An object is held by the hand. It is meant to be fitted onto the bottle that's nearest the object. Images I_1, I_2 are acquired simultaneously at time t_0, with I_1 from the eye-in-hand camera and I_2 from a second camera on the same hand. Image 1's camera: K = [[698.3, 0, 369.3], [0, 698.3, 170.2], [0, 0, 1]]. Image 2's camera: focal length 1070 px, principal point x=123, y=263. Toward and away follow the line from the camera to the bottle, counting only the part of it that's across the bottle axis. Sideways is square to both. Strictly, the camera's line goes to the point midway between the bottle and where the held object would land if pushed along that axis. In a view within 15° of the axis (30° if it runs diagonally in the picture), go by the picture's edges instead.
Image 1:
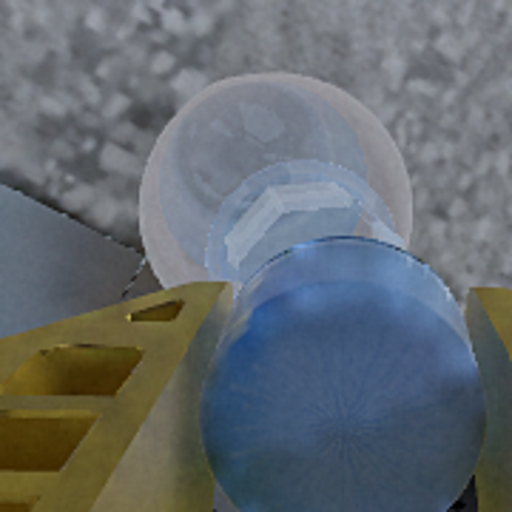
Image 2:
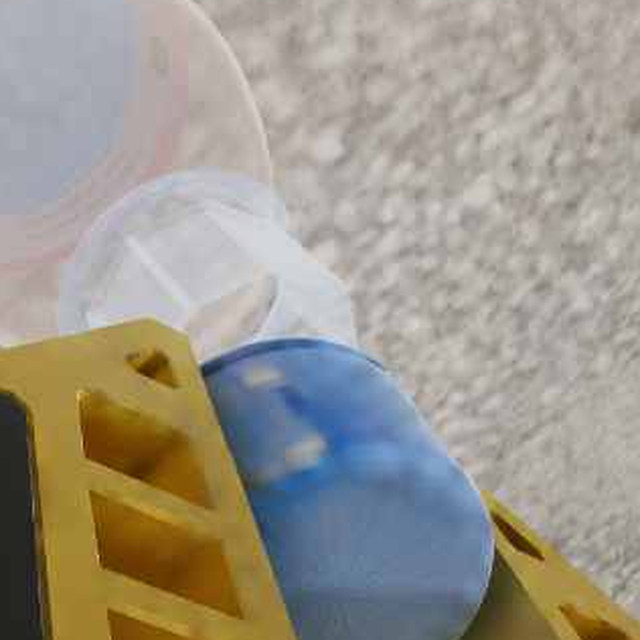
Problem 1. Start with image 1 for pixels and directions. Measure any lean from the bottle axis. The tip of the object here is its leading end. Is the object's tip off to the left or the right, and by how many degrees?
The right, 12°
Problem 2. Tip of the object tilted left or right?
Right
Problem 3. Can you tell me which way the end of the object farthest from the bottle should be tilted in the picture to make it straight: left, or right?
Right
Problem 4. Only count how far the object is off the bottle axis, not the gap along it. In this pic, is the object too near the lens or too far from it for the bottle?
Too far
